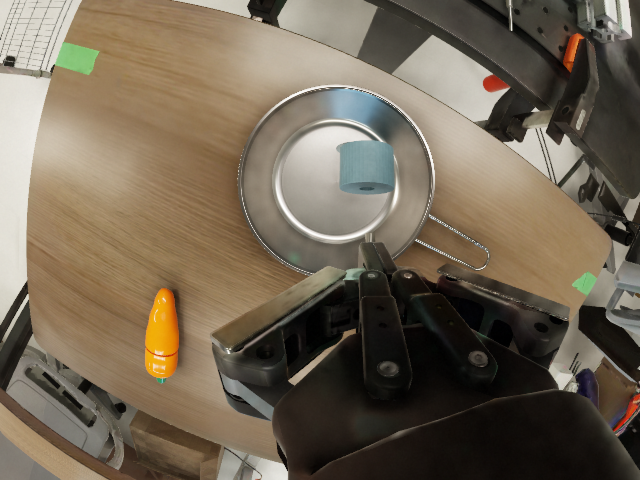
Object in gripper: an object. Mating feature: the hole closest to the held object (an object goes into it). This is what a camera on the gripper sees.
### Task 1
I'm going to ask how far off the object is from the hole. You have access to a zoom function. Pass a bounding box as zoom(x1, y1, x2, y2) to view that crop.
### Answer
zoom(320, 150, 420, 250)
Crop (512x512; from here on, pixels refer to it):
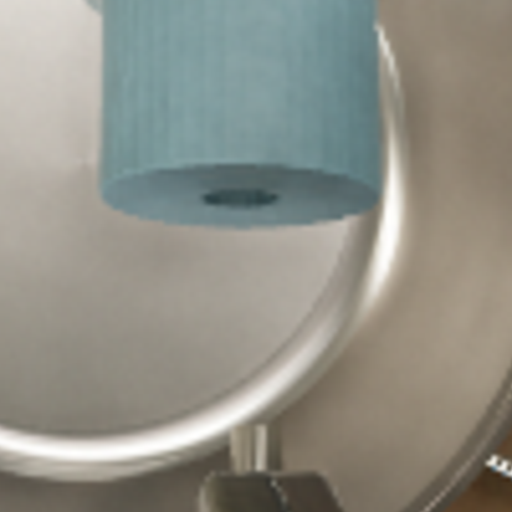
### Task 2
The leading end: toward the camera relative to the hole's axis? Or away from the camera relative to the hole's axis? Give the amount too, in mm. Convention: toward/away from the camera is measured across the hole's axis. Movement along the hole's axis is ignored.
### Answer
Can't tell exactly from this view: probably between 6.0 mm toward and 5.0 mm away. A closer look or another angle would help.
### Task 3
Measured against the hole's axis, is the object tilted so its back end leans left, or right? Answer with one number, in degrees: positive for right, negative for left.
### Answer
3
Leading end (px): [256, 425]
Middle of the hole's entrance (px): [240, 199]
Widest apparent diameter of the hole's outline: 77 px
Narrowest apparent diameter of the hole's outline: 18 px
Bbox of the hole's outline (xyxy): [201, 189, 279, 207]
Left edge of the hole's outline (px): [201, 198]
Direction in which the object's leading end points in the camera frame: [-0.03, -0.99, 0.10]
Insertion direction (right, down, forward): [0.03, -1.00, 0.06]
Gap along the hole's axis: 25.5 mm
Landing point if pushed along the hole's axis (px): [257, 200]
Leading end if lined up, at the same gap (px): [238, 424]
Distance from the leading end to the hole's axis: 2.1 mm
